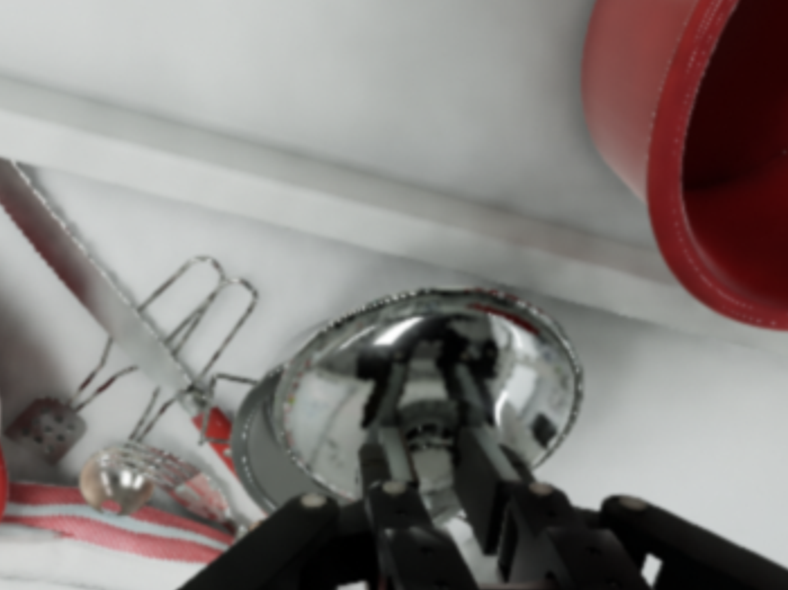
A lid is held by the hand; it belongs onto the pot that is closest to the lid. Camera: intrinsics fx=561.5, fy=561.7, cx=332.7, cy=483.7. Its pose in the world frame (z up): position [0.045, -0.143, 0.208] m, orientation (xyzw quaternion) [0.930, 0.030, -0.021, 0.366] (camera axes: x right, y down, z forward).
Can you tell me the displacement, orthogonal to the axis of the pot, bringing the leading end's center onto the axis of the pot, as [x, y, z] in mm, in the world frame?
[-18.4, -35.9, 0.0]
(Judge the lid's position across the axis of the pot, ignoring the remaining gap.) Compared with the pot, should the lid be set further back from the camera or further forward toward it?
Further back
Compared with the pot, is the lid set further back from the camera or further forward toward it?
Further forward
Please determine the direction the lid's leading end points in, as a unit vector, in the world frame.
[-0.07, 0.16, -0.99]
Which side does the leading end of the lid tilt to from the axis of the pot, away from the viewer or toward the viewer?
Toward
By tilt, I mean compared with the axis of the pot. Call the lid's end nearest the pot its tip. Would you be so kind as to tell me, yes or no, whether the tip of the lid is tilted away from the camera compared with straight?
No
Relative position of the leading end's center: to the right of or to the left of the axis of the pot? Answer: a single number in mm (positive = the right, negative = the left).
22.7
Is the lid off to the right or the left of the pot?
It's off to the right.
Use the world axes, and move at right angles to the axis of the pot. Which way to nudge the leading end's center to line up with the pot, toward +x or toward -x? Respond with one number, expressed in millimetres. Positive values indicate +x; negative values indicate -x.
-18.4
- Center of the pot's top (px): [359, 463]
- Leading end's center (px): [424, 417]
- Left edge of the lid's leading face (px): [276, 427]
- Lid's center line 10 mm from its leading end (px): [427, 441]
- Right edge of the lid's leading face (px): [578, 407]
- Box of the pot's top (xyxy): [229, 345, 492, 548]
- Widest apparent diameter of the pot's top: 264 px
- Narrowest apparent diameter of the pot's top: 202 px
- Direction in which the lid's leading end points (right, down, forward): [0.00, -0.79, 0.62]
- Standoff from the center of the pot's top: 17.5 mm
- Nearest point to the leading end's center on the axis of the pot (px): [358, 495]
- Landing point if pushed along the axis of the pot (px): [421, 387]
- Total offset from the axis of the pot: 40.3 mm
